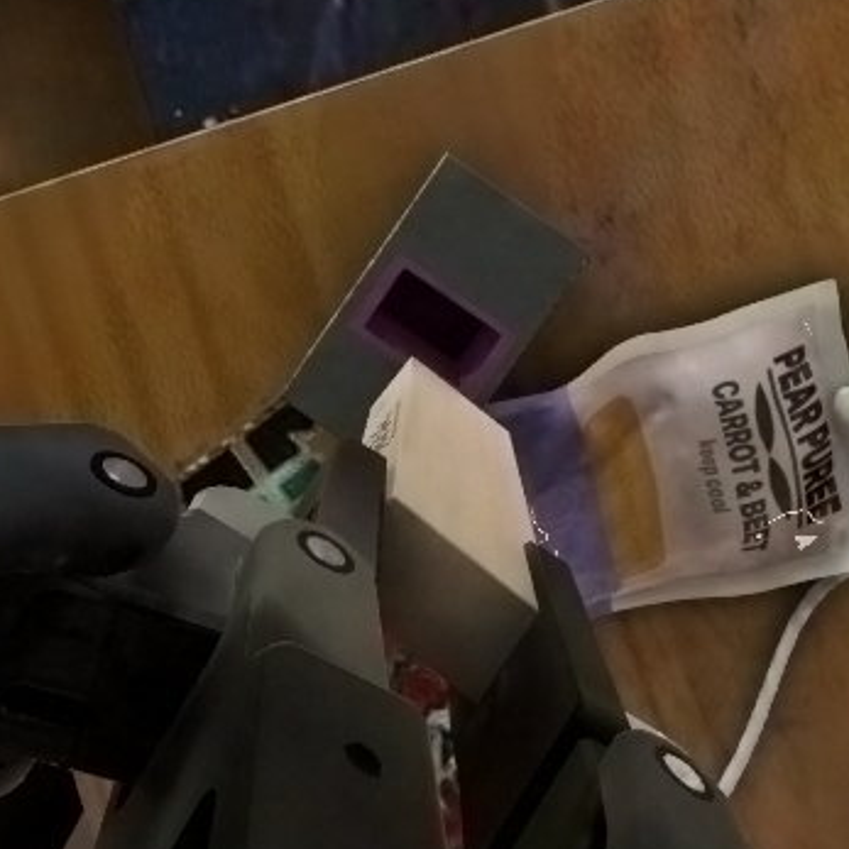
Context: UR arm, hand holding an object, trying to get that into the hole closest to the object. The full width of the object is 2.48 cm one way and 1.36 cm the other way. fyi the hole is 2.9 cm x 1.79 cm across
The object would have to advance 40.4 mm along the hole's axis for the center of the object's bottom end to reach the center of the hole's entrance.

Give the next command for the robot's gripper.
Twist the object 4° counterclockwise, as seen from its tail end. Move the object 10.2 mm up in the image. Then guide it straight in.
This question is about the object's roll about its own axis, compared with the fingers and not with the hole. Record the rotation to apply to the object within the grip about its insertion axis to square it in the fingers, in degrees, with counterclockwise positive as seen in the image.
+7°
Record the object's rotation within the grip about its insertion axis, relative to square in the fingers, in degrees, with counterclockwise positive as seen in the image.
-7°
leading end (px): (439, 420)
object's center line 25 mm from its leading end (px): (439, 462)
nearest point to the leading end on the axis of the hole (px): (432, 369)
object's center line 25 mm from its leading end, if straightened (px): (441, 461)
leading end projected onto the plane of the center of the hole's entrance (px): (438, 372)
